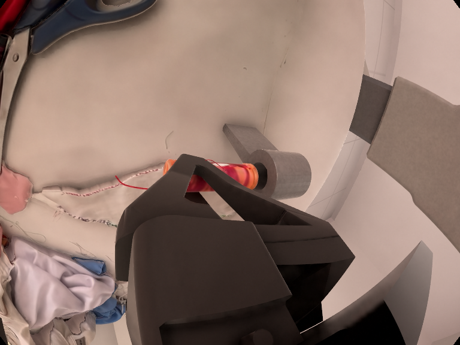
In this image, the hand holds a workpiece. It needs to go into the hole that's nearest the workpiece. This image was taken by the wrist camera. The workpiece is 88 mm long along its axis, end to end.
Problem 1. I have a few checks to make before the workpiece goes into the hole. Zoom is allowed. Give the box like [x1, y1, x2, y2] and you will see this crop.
[170, 100, 290, 220]
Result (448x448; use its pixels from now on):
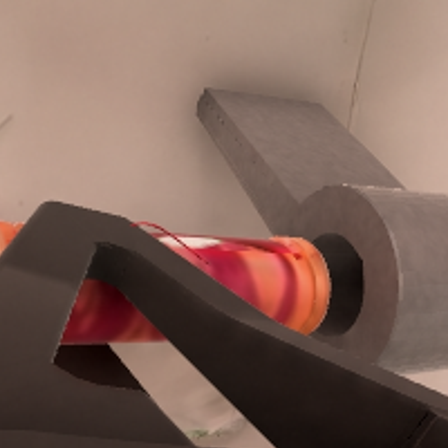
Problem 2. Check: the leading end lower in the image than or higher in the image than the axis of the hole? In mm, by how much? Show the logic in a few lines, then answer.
Leading end at [299, 288], hole at [330, 284]
Gap along the axis ≈ 7.3 mm
Pushed straight in, it lands at [329, 287]
Its miss has a component of 2.9 px down in the image
Scale that way ≈ 5.15 px/mm
Offset = 2.9 / 5.15 = 0.6 mm
Answer: lower, 0.6 mm
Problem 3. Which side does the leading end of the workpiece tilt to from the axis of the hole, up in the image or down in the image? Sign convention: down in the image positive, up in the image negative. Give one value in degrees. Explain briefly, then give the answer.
Leading end at [299, 288]
30 mm back along its center line: [161, 287]
If it were straight, that would be at [154, 292]
The difference has a component of 4.8 px up in the image
At about 6.01 px/mm, that's 4.8 / 6.01 = 0.8 mm
Its back end leans asin(0.8 / 30) = 2° that way, so its leading end points down in the image
Answer: 2
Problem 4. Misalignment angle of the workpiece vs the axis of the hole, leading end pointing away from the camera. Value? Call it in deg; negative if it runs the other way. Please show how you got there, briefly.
If it were straight, the workpiece would be seen about 54° from end-on
It's seen about 49° from end-on
Its back end leans 54 - 49 = 5° toward the camera, so its leading end points away from the camera
Answer: 5
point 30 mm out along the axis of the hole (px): [193, 287]
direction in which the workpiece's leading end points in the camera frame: [0.82, 0.02, 0.57]
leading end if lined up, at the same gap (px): [300, 285]
